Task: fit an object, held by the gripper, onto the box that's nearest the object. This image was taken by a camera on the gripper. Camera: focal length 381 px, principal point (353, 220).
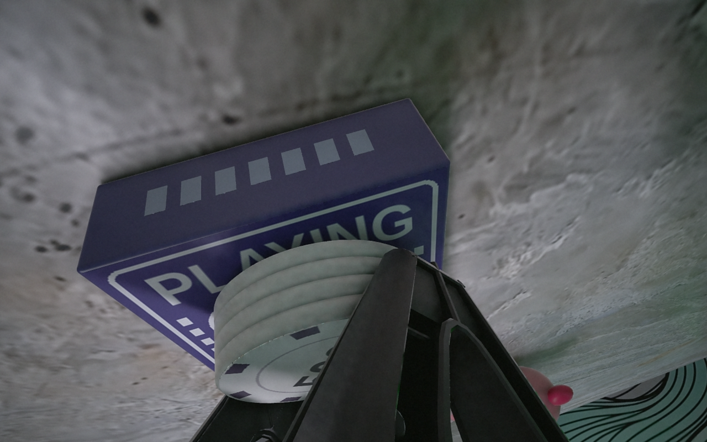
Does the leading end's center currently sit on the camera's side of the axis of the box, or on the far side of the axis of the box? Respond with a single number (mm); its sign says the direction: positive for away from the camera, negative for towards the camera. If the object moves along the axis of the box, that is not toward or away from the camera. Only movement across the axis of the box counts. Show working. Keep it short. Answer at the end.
Leading end at (321, 298), box at (325, 330)
Gap along the axis ≈ 3.1 mm
Pushed straight on, it lands at (318, 285)
Its miss has a component of 44.6 px towards the camera
Scale that way ≈ 2.11 px/mm
Offset = 44.6 / 2.11 = 21.1 mm
Answer: -21.1

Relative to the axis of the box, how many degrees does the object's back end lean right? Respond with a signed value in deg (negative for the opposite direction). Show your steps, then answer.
Leading end at (321, 298)
10 mm back along its center line: (331, 347)
If it were straight, that would be at (332, 346)
The difference has a component of 1.2 px left
At about 5.54 px/mm, that's 1.2 / 5.54 = 0.2 mm
Its back end leans asin(0.2 / 10) = 1° that way, so its leading end points right
Answer: -1

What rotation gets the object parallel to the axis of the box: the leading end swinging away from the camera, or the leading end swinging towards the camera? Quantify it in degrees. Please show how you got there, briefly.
If it were straight, the object would be seen about 61° from end-on
It's seen about 64° from end-on
Its back end leans 64 - 61 = 3° away from the camera, so its leading end points towards the camera
Answer: Away, 3°

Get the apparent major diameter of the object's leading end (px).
207 px

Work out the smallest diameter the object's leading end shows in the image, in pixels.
95 px

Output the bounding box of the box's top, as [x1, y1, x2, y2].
[71, 160, 454, 410]

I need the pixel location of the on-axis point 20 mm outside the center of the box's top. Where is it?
(344, 416)

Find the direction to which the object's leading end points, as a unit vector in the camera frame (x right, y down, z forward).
[-0.23, -0.77, 0.59]

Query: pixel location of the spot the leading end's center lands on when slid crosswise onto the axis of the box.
(328, 341)
